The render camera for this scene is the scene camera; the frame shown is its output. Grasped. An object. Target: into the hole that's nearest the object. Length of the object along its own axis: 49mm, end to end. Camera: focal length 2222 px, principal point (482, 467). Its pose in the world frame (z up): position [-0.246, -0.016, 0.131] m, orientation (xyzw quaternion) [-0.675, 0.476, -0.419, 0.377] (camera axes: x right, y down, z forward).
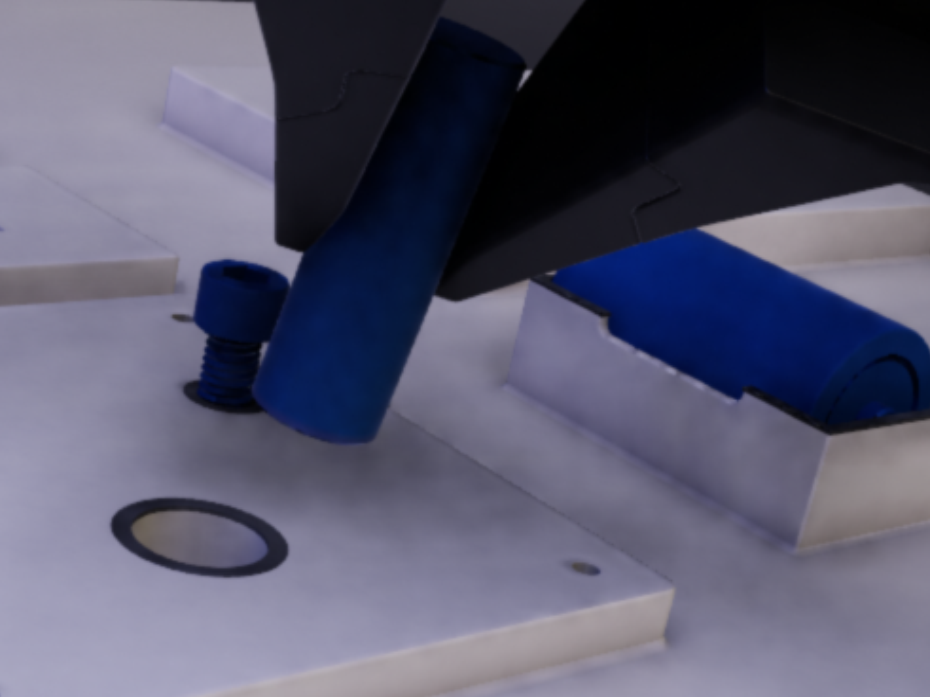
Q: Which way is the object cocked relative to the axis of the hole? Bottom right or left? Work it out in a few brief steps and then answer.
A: Bottom at (313, 415)
30 mm back along its center line: (402, 189)
If it were straight, that would be at (359, 178)
The difference has a component of 44.3 px right
At about 8.62 px/mm, that's 44.3 / 8.62 = 5.1 mm
Its top leans asin(5.1 / 30) = 10° that way, so its bottom points left
Final answer: Left
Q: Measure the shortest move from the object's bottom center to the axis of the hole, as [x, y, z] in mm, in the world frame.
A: [-1.7, 10.7, 0.0]
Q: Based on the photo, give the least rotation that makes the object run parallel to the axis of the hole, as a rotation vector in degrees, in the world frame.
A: [-9, -3, 0]
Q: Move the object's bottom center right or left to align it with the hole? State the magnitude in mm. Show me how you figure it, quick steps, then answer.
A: Bottom at (313, 415), hole at (200, 536)
Gap along the axis ≈ 18.8 mm
Pushed straight in, it lands at (286, 553)
Its miss has a component of 87.5 px right
Scale that way ≈ 8.11 px/mm
Offset = 87.5 / 8.11 = 10.8 mm
Final answer: Left, 10.8 mm
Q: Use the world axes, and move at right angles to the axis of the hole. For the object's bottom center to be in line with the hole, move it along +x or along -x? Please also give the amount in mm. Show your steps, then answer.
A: Move right ≈ -10.8 mm, along [0.22, -0.97, 0.00]
Move to the far side ≈ 0.7 mm, along [0.97, 0.22, 0.00]
x: -10.8 × 0.22 + 0.7 × 0.97 = -1.7 mm
Final answer: -x, 1.7 mm
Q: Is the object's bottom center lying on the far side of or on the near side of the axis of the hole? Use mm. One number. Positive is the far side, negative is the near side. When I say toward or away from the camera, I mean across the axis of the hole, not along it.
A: -0.7
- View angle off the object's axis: 70°
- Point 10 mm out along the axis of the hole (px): (213, 462)
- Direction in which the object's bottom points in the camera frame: [-0.37, 0.87, 0.33]
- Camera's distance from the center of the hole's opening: 27.7 cm
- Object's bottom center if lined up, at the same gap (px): (225, 396)
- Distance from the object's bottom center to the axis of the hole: 10.8 mm
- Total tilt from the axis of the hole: 10°
